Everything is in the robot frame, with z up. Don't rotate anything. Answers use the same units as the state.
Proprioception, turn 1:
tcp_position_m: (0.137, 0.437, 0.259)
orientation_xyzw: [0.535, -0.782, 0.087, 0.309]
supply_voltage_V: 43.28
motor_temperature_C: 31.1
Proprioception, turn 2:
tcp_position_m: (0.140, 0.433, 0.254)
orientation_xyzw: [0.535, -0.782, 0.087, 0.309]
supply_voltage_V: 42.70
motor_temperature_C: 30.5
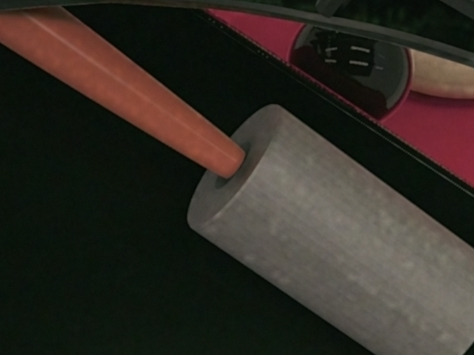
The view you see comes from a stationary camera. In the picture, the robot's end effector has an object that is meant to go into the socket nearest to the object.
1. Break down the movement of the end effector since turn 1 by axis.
(0.003, -0.004, -0.005)

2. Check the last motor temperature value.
30.5 C
